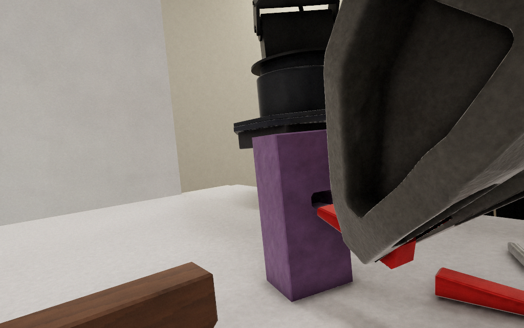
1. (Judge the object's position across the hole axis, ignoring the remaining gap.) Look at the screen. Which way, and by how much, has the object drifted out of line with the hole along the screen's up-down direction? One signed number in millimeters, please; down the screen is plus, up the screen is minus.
+4 mm

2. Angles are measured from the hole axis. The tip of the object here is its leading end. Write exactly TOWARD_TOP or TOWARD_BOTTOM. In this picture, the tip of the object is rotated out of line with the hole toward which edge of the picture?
TOWARD_TOP

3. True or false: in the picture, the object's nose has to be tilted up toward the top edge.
False

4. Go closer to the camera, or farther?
Farther.

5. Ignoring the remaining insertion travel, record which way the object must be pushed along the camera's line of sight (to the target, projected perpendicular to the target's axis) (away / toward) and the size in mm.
Away, 6 mm

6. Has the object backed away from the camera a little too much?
No

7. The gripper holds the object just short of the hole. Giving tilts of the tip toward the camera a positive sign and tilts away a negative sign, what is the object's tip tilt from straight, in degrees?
+8°

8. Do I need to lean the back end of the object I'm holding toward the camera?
Yes.
